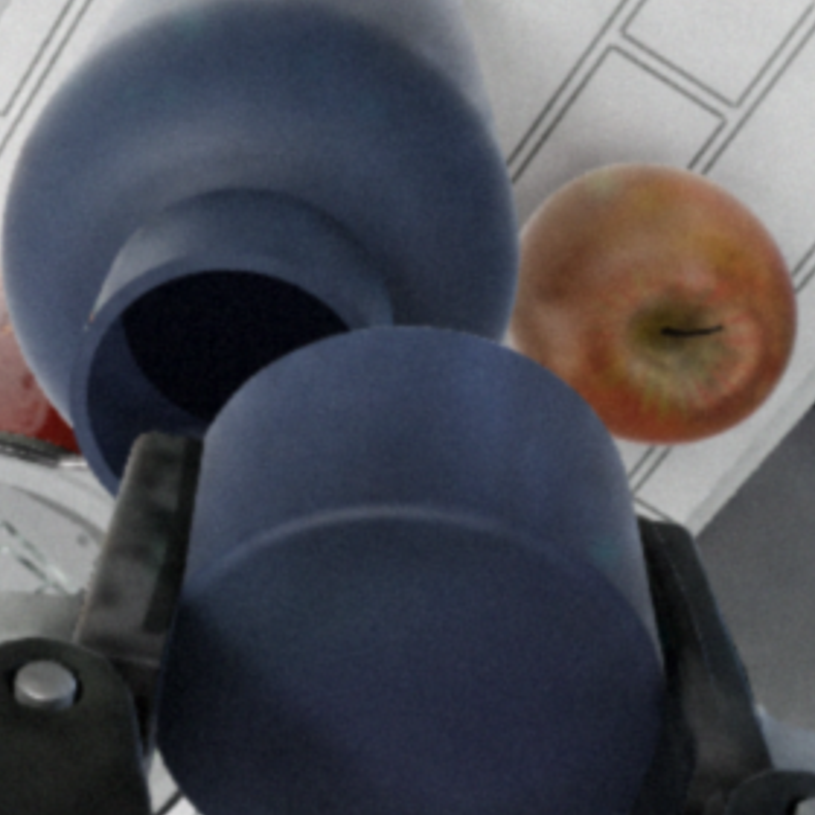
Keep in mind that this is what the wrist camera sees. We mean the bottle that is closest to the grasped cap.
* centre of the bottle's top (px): x=230, y=405
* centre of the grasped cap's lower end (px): x=408, y=511
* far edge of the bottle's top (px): x=223, y=548
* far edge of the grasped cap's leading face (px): x=391, y=679
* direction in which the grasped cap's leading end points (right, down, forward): [0.09, -0.43, 0.90]

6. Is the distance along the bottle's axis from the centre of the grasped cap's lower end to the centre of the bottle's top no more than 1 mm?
no
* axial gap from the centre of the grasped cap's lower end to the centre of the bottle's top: 22.7 mm
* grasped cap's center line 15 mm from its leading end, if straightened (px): x=412, y=598
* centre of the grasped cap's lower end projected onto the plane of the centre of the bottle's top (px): x=403, y=406

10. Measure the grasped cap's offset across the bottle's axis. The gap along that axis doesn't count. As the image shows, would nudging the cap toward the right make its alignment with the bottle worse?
Yes

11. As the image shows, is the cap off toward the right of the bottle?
Yes

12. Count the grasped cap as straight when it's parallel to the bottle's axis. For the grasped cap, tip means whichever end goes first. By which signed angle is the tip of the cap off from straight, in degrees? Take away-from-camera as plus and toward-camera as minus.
-7°

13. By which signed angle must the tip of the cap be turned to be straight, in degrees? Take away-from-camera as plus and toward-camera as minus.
+7°

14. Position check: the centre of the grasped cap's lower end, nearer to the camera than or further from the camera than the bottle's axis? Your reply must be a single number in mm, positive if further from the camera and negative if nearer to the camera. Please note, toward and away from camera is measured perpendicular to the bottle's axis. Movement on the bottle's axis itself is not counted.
-1.5

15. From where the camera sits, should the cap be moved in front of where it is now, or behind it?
behind

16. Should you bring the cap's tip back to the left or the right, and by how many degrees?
The left, 2°

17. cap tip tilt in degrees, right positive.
2
